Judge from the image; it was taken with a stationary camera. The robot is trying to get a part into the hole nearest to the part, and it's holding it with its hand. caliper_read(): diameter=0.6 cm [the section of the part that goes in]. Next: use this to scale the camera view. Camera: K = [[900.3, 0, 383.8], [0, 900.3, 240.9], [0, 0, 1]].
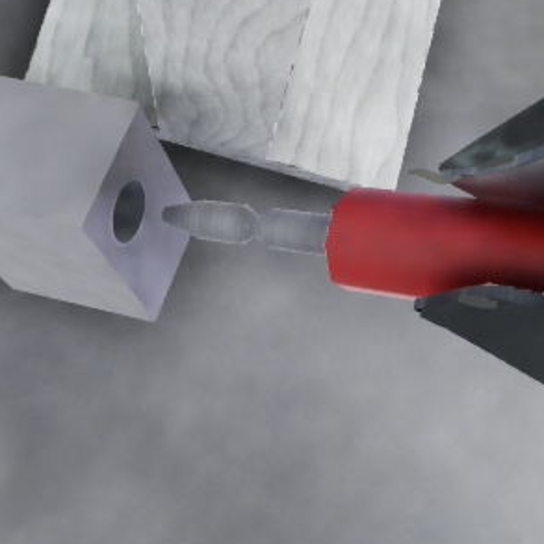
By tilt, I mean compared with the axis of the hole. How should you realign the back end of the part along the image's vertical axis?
Tilt it down
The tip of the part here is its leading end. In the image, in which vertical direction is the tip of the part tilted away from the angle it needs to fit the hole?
Down
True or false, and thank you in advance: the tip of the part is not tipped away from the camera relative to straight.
False
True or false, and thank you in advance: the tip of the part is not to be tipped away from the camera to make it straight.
True
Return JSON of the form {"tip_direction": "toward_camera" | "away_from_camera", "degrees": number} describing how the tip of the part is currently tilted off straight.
{"tip_direction": "away_from_camera", "degrees": 13}
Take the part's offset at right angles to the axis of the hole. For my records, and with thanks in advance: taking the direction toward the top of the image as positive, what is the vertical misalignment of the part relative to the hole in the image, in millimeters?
+0.8 mm
